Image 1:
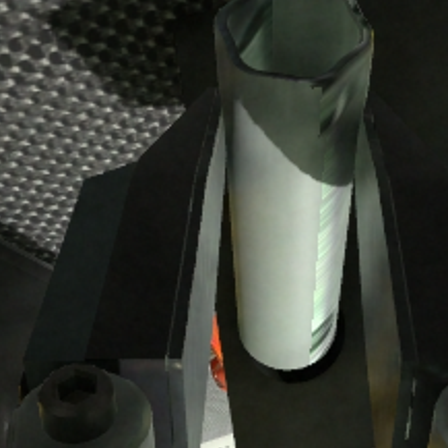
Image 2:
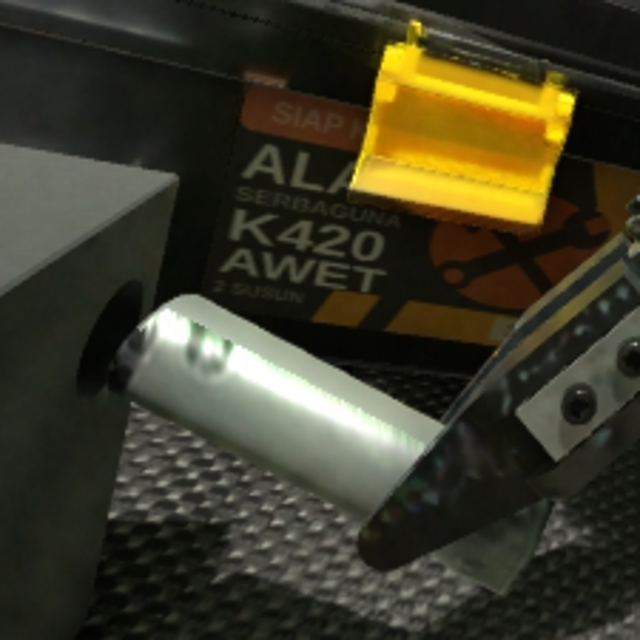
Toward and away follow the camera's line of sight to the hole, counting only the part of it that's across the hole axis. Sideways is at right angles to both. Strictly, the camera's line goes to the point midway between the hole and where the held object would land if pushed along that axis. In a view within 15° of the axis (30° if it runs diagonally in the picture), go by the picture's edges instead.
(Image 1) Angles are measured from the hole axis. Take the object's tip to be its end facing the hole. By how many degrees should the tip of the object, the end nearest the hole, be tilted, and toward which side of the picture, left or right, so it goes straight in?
14° to the right

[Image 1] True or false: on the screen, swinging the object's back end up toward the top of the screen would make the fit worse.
True

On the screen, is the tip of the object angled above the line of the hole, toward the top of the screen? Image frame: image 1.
No
